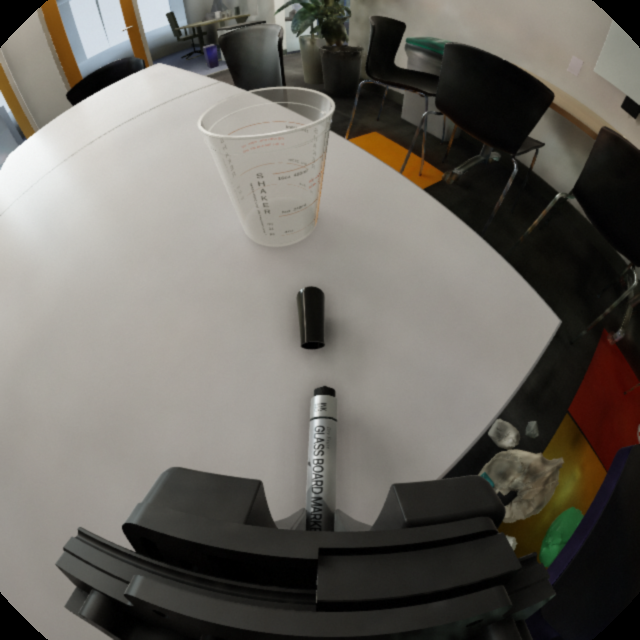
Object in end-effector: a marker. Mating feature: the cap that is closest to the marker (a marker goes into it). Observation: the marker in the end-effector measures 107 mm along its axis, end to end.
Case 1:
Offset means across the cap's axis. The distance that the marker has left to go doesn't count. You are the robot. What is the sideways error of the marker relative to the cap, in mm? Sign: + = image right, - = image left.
+6.2 mm
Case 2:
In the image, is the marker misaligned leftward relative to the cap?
No
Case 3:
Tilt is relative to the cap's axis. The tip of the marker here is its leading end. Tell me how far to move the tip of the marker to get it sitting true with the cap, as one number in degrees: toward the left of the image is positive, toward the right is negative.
5°
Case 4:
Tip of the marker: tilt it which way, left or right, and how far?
5° to the left
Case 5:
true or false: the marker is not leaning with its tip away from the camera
false
